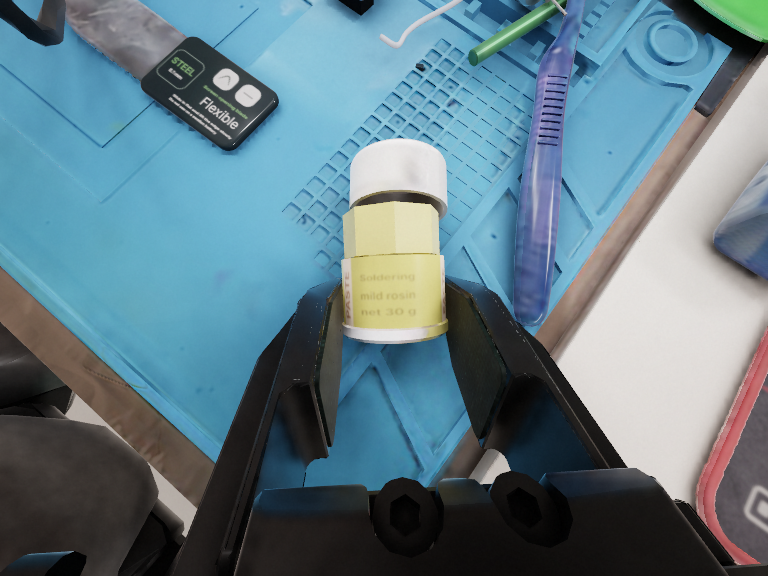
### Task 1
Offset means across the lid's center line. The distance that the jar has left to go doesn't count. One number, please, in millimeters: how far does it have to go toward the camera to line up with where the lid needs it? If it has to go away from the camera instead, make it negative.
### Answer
-9.8 mm
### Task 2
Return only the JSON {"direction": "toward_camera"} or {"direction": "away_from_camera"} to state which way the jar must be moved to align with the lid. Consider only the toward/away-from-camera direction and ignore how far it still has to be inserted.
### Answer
{"direction": "away_from_camera"}
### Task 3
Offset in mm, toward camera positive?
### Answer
9.8 mm
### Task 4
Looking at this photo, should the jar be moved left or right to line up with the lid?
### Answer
It should be moved right.
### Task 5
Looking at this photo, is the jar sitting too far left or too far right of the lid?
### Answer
It's sitting too far left.
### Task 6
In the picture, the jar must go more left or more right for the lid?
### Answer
More right
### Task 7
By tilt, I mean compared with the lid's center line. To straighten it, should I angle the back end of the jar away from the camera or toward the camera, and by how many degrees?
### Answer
Toward the camera, 11 degrees
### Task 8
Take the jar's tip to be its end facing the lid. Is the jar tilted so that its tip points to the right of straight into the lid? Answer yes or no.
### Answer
no
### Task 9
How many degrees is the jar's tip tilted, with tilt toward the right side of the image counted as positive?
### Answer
-2°
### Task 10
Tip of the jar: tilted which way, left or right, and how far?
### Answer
2° to the left
